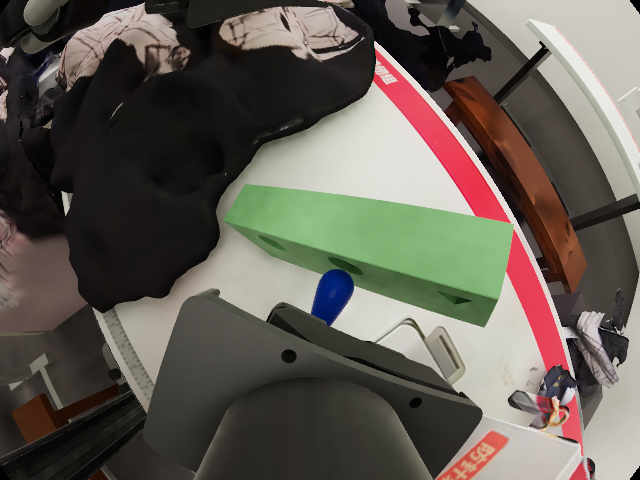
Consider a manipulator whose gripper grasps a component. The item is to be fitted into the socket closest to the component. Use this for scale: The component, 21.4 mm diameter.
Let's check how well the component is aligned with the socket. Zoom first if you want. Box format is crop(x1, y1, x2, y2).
crop(300, 230, 410, 340)
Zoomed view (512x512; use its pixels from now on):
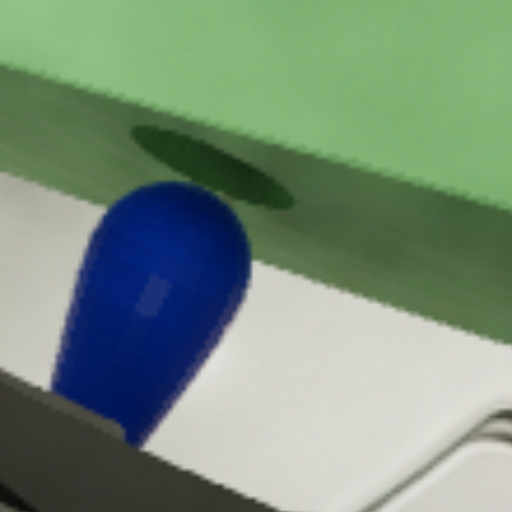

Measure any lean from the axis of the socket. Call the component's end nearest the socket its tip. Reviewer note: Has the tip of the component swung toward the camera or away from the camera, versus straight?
The tip has swung 15° toward the camera.

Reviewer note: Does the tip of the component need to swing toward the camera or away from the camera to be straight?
The tip needs to swing 15° away from the camera.

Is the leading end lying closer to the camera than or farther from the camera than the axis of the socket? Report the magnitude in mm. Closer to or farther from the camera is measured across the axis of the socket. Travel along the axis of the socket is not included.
Unclear from this view: somewhere between 10.0 mm closer and 2.0 mm farther. I'd look again from closer, or from another side.
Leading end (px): (204, 188)
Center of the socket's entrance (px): (212, 169)
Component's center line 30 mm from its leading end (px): (106, 397)
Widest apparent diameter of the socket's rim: 181 px
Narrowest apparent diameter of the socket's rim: 40 px
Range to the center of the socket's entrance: 16.4 cm
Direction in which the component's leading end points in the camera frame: [0.41, -0.91, 0.02]
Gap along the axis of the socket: 3.4 mm
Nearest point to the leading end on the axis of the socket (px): (201, 192)
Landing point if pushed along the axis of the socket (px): (215, 164)
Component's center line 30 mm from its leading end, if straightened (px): (102, 403)
